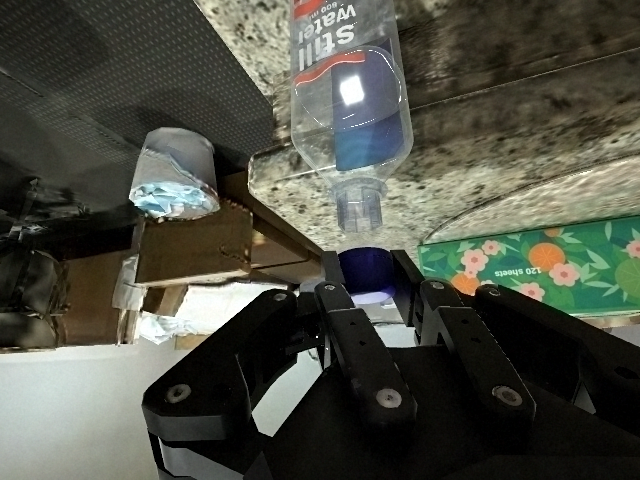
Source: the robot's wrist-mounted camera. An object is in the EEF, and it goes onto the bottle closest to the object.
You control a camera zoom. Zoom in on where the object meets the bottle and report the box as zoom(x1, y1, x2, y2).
zoom(270, 190, 410, 330)
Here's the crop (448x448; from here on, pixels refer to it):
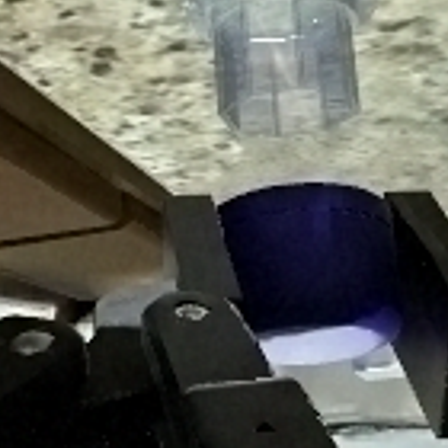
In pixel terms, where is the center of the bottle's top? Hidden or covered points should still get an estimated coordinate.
(289, 113)
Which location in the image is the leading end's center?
(297, 218)
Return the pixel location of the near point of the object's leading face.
(294, 182)
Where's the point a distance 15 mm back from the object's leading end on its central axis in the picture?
(305, 310)
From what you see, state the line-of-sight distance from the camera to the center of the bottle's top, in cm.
17.7 cm
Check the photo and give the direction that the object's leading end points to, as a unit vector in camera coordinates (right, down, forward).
[-0.03, -0.91, 0.42]
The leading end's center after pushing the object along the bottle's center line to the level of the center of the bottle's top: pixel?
(288, 109)
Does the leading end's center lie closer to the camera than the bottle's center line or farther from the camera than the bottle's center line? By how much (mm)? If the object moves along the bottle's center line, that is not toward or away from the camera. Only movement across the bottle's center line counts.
2 mm closer
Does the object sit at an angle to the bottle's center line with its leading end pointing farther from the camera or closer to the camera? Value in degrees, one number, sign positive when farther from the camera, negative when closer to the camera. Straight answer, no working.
6
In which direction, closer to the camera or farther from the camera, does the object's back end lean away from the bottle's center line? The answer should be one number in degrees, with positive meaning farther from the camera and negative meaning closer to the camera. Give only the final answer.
-6
